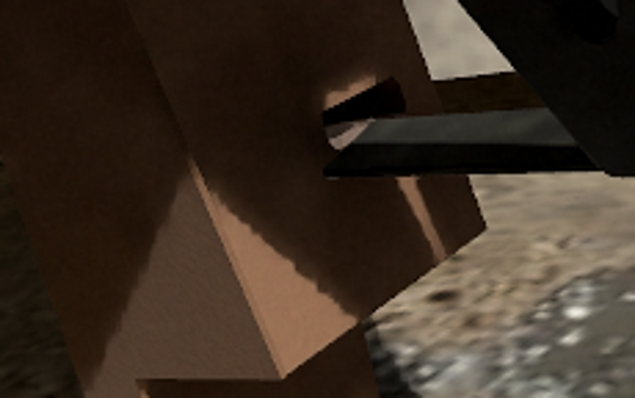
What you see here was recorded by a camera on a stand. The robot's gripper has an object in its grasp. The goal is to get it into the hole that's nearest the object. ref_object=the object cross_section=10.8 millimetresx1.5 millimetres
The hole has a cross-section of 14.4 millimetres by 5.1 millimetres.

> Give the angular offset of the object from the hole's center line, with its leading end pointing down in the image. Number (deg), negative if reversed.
-4.1
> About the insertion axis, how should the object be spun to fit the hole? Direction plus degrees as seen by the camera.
CW 14.4°
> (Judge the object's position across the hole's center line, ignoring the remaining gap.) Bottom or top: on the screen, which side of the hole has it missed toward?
bottom
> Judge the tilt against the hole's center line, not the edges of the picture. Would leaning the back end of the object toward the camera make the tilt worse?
Yes
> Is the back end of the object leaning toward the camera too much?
Yes
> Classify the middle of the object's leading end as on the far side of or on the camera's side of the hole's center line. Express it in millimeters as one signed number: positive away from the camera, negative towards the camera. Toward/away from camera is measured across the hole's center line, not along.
-4.8
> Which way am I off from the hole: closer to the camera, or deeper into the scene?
Closer to the camera.
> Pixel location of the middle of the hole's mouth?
(365, 111)
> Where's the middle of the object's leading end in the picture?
(350, 148)
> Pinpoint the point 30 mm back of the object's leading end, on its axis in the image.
(528, 140)
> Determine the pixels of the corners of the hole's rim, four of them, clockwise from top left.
(318, 113), (395, 74), (408, 110), (333, 152)
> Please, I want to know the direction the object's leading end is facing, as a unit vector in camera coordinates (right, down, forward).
[-0.78, 0.03, 0.63]
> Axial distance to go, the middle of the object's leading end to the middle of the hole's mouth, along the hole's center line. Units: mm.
1.3 mm
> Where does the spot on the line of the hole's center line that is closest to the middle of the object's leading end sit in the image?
(372, 110)
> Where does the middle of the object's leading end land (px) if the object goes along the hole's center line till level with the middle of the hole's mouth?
(343, 149)
